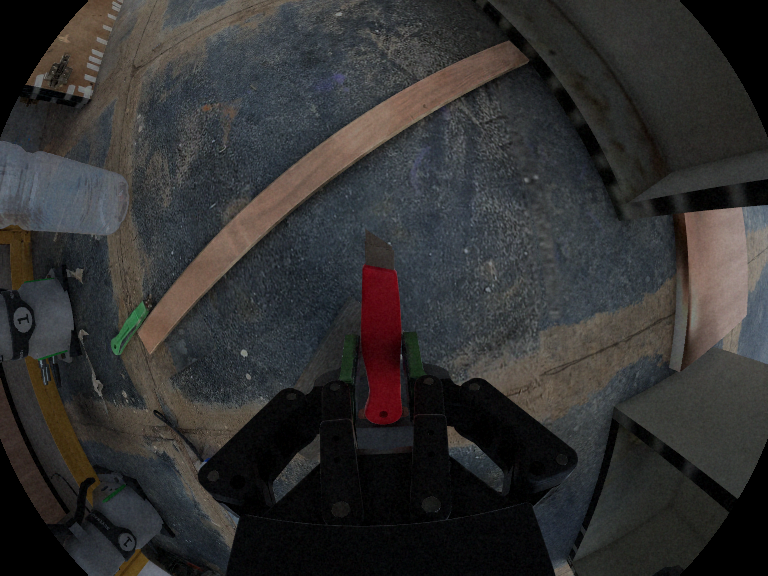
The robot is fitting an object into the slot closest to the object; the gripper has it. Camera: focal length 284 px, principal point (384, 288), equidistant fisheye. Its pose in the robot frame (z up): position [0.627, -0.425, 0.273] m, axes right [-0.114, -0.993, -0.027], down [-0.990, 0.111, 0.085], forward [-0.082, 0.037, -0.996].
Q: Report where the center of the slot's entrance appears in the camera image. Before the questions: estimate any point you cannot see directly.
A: (383, 412)

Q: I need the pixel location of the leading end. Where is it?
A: (383, 421)

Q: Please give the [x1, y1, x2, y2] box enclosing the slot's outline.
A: [362, 407, 404, 417]

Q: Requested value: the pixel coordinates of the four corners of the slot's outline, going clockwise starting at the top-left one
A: (363, 409), (403, 407), (404, 415), (362, 417)

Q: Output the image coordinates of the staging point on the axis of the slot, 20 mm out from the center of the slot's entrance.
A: (381, 390)

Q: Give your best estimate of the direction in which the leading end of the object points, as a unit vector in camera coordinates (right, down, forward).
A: [0.02, 0.88, 0.47]

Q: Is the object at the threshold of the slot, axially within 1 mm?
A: yes

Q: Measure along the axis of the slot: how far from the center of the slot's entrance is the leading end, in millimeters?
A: 1 mm

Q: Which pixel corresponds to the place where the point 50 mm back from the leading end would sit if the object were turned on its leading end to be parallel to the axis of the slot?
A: (379, 357)

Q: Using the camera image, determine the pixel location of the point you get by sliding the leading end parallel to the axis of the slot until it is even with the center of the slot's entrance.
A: (383, 422)

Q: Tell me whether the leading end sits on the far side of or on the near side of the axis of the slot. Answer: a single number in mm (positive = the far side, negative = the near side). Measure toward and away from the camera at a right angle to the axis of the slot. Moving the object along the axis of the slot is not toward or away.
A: -15

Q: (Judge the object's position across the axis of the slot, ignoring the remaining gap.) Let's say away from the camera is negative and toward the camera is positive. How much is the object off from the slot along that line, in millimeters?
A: +15 mm

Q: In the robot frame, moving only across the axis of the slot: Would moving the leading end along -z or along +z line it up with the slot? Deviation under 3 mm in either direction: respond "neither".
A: -z

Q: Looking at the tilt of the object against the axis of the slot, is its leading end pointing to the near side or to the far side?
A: far side

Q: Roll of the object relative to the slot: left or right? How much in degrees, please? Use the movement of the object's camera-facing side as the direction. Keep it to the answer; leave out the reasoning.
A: right, 1 deg

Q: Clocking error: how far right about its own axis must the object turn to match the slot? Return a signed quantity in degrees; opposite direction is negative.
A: -1

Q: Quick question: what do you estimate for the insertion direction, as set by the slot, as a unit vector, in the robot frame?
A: [-1.00, 0.05, 0.00]

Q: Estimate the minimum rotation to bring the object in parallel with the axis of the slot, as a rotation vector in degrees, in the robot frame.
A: [1, 23, 2]

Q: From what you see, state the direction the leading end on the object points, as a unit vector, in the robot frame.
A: [-0.92, 0.09, -0.39]
